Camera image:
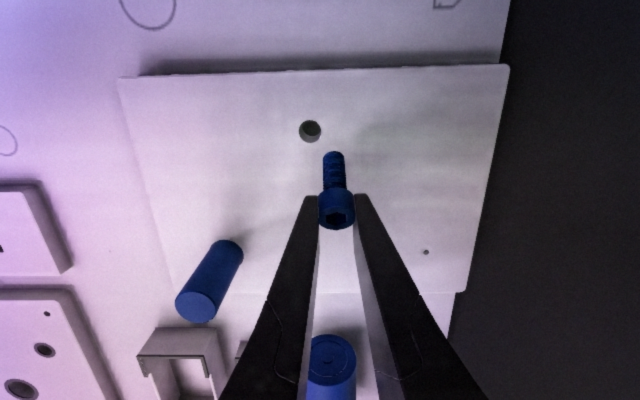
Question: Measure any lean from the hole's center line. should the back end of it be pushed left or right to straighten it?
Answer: left

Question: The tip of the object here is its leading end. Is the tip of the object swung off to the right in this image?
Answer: No.

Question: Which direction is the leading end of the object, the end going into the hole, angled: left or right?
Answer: left

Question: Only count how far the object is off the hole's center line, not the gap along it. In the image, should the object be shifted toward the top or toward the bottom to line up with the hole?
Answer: Toward the top

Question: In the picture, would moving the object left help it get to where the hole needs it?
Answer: Yes

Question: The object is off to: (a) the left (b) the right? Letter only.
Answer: b

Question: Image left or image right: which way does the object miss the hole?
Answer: Image right

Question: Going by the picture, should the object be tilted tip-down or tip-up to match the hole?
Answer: tip-down
